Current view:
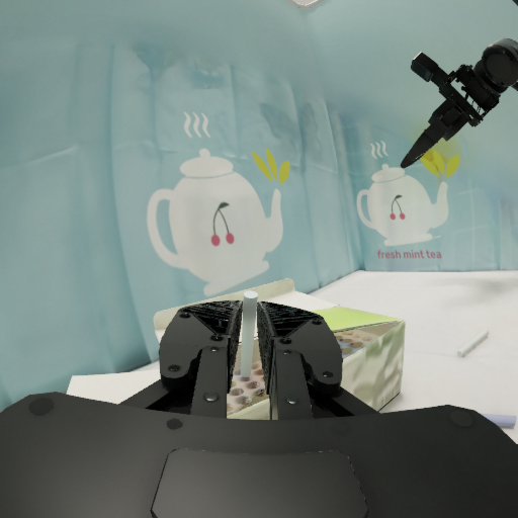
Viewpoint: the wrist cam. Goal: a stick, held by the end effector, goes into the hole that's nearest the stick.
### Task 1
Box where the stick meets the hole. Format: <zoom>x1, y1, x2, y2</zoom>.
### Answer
<zoom>200, 310, 310, 420</zoom>
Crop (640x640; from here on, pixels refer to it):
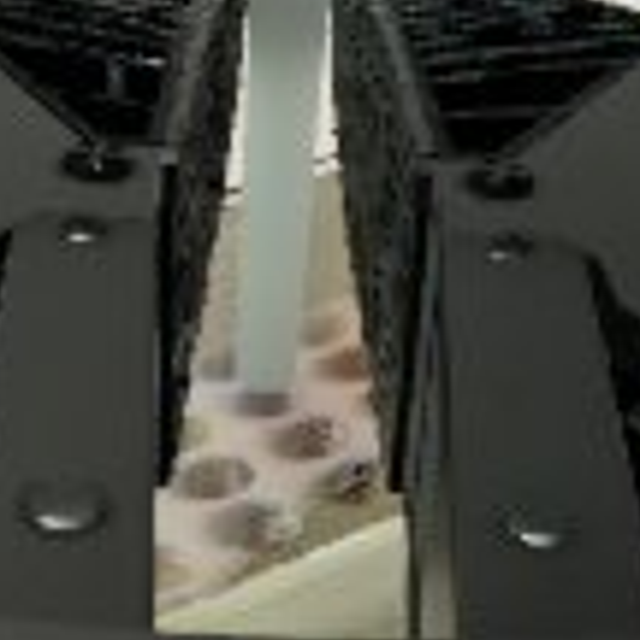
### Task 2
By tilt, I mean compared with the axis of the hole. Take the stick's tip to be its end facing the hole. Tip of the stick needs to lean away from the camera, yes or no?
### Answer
No
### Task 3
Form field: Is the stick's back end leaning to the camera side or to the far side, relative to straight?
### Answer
The back end leans 19° to the camera side.
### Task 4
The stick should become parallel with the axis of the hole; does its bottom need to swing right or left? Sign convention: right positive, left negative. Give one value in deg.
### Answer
10
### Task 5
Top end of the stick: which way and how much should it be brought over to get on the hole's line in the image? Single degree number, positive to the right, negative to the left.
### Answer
-10°
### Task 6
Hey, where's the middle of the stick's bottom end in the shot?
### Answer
(265, 372)
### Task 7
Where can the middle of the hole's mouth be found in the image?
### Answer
(272, 399)
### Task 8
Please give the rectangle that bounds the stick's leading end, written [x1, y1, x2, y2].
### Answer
[235, 351, 295, 394]
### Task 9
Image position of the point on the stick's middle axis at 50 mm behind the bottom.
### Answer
(284, 71)
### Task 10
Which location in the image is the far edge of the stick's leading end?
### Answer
(262, 350)
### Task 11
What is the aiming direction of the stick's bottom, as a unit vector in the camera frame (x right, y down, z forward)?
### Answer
[-0.07, 0.92, 0.39]
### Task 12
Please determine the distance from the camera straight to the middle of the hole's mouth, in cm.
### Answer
20.6 cm
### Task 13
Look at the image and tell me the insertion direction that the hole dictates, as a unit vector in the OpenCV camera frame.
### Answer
[0.15, 0.98, 0.11]
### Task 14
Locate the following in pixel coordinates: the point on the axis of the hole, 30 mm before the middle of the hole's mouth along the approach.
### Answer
(233, 199)
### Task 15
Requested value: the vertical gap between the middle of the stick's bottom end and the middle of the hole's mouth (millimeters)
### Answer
4.5 mm
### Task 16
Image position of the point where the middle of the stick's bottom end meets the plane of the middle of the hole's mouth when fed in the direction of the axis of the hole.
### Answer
(271, 400)
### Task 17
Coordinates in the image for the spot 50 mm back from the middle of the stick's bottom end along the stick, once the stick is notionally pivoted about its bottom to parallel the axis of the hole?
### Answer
(197, 15)
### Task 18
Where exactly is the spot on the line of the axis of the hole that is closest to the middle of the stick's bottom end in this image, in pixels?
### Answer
(267, 371)
